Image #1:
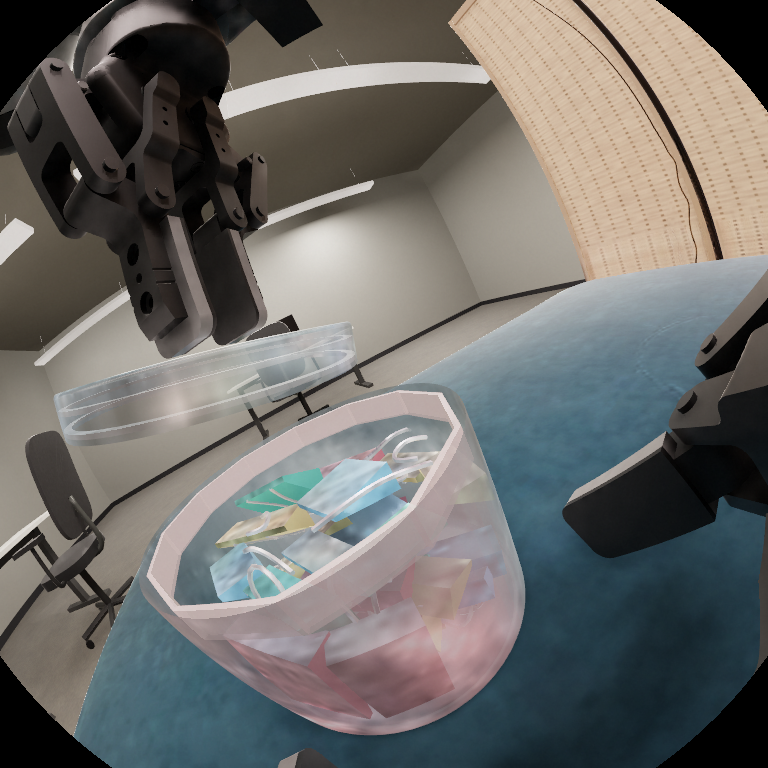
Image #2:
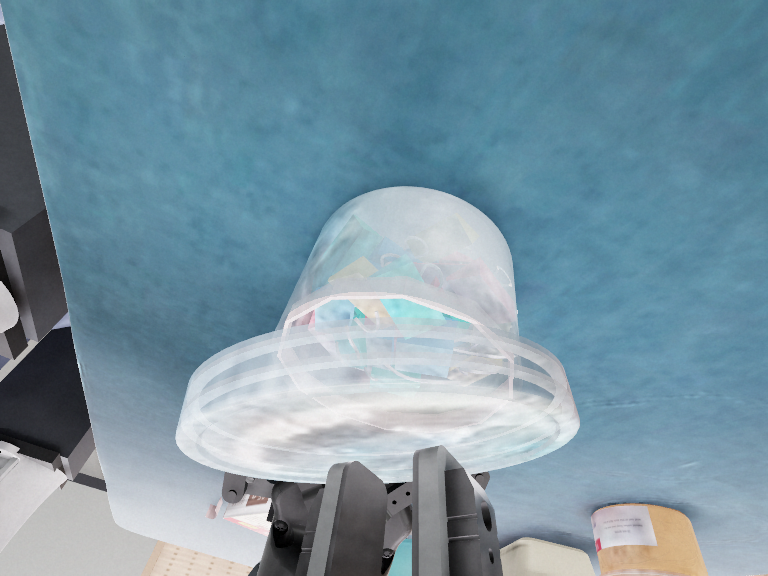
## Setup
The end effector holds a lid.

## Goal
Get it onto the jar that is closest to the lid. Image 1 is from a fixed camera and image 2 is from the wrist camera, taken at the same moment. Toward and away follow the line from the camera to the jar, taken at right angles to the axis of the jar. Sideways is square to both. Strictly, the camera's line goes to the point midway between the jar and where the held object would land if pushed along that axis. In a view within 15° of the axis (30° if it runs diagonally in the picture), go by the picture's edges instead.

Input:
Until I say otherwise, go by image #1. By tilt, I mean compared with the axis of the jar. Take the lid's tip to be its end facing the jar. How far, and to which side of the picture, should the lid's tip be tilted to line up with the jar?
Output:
14° to the right
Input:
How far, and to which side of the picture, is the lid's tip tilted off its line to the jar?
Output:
14° to the left
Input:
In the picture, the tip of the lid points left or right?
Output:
left
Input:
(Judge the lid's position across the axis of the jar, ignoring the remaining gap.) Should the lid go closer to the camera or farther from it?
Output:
Closer
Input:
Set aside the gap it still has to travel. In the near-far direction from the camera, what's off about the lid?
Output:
It's too far from the camera.
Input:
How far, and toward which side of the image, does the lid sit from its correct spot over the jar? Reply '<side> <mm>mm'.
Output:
left 7.9mm
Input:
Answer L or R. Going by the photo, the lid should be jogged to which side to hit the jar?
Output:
R
